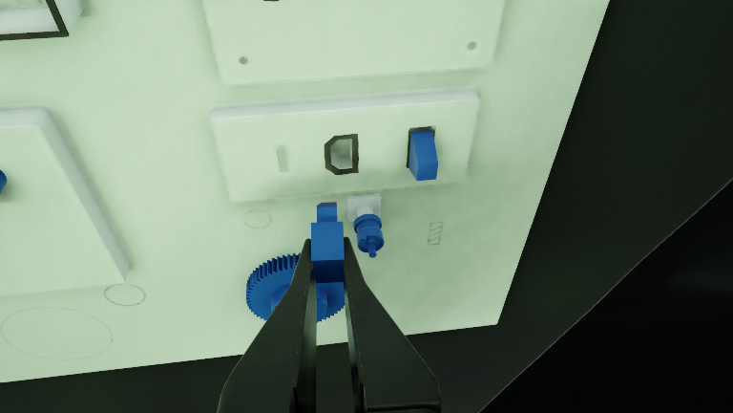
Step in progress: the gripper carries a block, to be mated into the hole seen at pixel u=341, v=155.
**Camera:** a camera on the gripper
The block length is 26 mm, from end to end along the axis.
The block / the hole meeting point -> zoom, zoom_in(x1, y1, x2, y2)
zoom_in(200, 110, 420, 330)
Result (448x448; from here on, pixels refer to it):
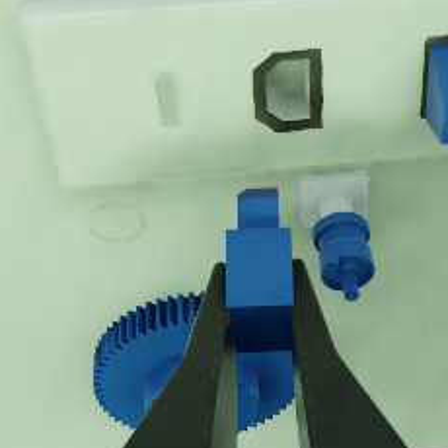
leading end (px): [258, 210]
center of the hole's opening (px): [288, 92]
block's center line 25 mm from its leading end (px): [261, 323]
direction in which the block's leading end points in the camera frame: [-0.06, -0.85, 0.52]
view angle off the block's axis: 59°
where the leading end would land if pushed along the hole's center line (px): [245, 94]
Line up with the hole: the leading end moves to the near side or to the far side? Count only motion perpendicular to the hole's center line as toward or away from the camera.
far side
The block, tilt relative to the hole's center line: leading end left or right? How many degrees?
right, 4°
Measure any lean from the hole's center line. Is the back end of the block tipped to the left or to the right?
left
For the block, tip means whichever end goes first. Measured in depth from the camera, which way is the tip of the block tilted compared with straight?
Toward the camera
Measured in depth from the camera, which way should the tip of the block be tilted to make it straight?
Away from the camera
